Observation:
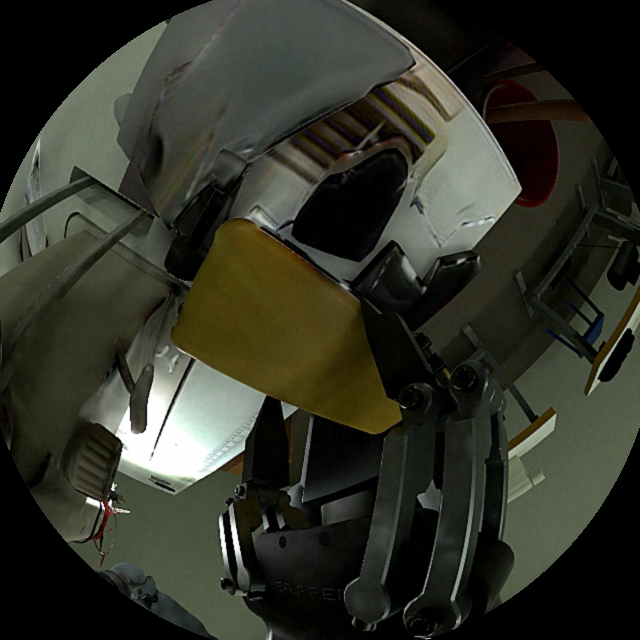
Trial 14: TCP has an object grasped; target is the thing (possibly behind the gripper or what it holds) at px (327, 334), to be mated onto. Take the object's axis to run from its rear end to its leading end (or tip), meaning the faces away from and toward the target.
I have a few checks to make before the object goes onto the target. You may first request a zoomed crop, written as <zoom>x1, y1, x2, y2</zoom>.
<zoom>150, 80, 540, 470</zoom>
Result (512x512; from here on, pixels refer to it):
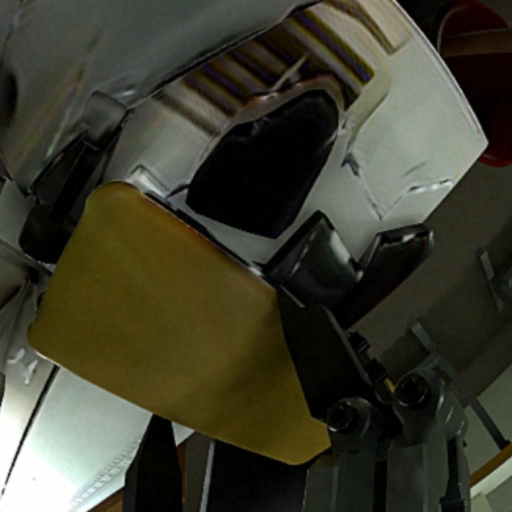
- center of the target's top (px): (232, 334)
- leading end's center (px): (236, 367)
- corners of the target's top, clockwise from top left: (138, 184), (364, 354), (285, 418), (66, 305)
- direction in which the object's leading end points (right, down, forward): [-0.07, -0.55, 0.83]
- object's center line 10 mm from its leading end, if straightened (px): (239, 384)
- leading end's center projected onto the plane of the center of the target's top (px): (229, 324)
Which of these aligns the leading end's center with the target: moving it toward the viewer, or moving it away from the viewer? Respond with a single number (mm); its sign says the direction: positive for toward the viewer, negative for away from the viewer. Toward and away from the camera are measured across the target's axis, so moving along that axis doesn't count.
-6.9
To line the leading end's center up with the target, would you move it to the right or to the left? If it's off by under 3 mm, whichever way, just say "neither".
neither
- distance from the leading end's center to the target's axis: 7.0 mm
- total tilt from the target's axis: 1°
